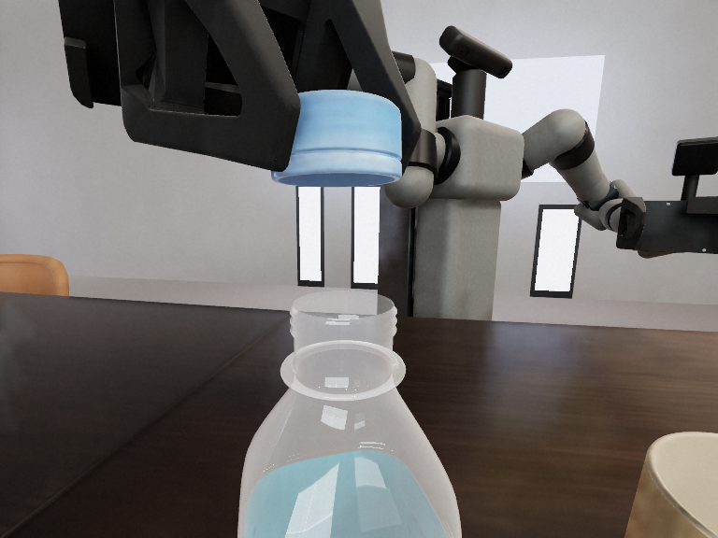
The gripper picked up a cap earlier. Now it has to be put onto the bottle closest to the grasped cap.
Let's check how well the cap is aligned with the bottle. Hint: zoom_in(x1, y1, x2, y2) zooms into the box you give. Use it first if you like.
zoom_in(130, 30, 490, 390)
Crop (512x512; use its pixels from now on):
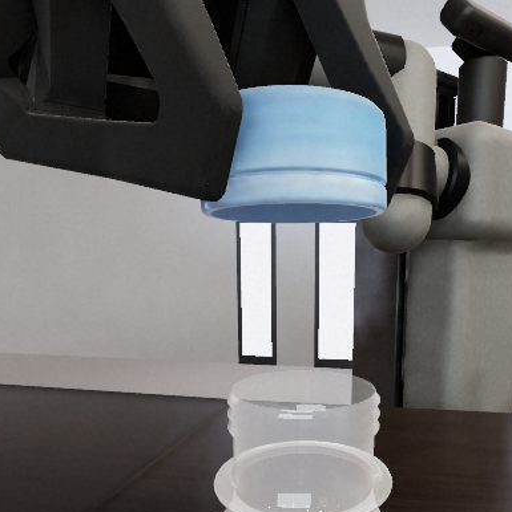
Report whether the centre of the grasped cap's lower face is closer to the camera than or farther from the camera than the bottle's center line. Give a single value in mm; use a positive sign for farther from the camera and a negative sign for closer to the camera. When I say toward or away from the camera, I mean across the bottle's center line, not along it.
1
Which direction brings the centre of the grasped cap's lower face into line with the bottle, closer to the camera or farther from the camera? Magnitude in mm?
closer, 1 mm
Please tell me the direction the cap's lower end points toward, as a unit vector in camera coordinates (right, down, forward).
[0.02, 0.99, 0.14]
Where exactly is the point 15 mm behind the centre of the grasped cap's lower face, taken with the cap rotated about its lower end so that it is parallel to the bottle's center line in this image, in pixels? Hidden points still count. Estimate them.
(294, 120)
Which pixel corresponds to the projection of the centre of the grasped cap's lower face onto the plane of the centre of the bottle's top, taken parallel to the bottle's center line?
(294, 388)
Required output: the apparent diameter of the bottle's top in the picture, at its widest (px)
153 px
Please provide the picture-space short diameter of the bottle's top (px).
43 px
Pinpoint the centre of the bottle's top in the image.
(304, 390)
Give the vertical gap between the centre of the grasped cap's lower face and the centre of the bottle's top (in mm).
30 mm
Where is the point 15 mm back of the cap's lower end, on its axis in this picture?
(292, 121)
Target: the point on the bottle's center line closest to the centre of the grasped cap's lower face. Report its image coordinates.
(304, 214)
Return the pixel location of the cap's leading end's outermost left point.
(202, 215)
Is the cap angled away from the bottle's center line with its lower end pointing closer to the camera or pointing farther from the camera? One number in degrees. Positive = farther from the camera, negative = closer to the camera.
-2
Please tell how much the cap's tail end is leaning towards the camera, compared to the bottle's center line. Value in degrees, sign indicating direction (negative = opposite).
-2
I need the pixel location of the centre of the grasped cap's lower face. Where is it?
(294, 214)
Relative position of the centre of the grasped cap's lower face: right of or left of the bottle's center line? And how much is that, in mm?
left, 2 mm
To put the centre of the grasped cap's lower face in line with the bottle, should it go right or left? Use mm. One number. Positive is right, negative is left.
2
